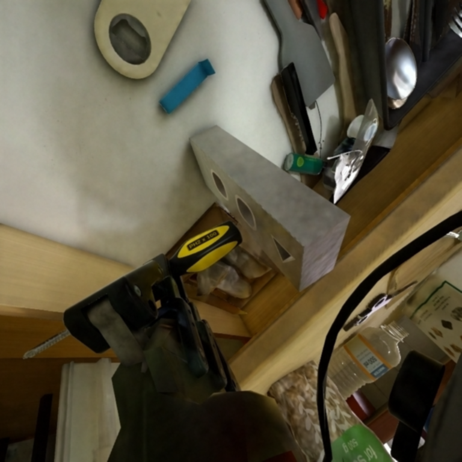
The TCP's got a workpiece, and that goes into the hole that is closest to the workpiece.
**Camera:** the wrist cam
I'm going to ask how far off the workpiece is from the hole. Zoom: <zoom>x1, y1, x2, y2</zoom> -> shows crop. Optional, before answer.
<zoom>160, 180, 290, 310</zoom>
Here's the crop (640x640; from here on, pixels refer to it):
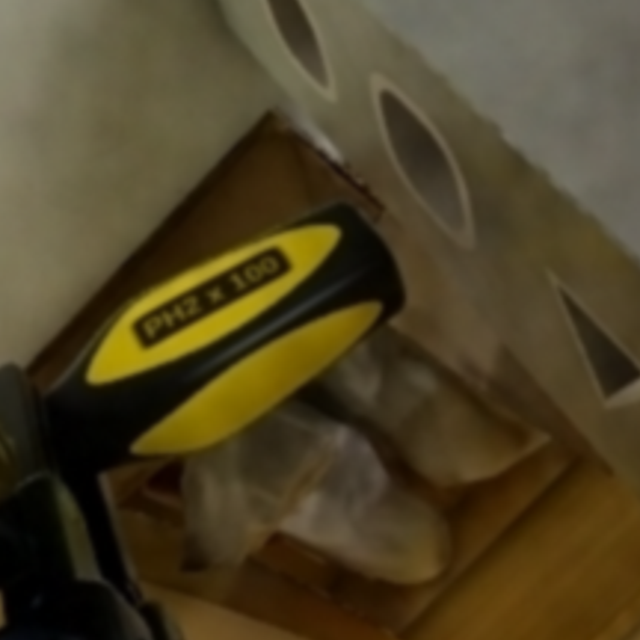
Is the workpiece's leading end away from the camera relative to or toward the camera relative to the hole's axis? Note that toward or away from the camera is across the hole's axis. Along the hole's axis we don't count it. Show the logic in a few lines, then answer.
Leading end at (383, 247), hole at (421, 162)
Gap along the axis ≈ 12.4 mm
Pushed straight in, it lands at (437, 215)
Its miss has a component of 13.0 px away from the camera
Scale that way ≈ 1.42 px/mm
Offset = 13.0 / 1.42 = 9.2 mm
Final answer: Away
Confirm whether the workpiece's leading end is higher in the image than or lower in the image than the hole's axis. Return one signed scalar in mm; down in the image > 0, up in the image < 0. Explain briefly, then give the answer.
Leading end at (383, 247), hole at (421, 162)
Gap along the axis ≈ 12.4 mm
Pushed straight in, it lands at (437, 215)
Its miss has a component of 53.9 px down in the image
Scale that way ≈ 5.31 px/mm
Offset = 53.9 / 5.31 = 10.2 mm
Final answer: +10.2
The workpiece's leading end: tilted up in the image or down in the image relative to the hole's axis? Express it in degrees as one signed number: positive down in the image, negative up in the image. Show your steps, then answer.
Leading end at (383, 247)
50 mm back along its center line: (152, 384)
If it were straight, that would be at (151, 383)
The difference has a component of 2.0 px down in the image
At about 5.47 px/mm, that's 2.0 / 5.47 = 0.4 mm
Its rear end leans asin(0.4 / 50) = 0° that way
Final answer: 0
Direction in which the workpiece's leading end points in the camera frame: [0.85, -0.50, 0.16]
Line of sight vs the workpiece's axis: 79°
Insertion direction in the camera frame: [0.85, -0.50, 0.17]
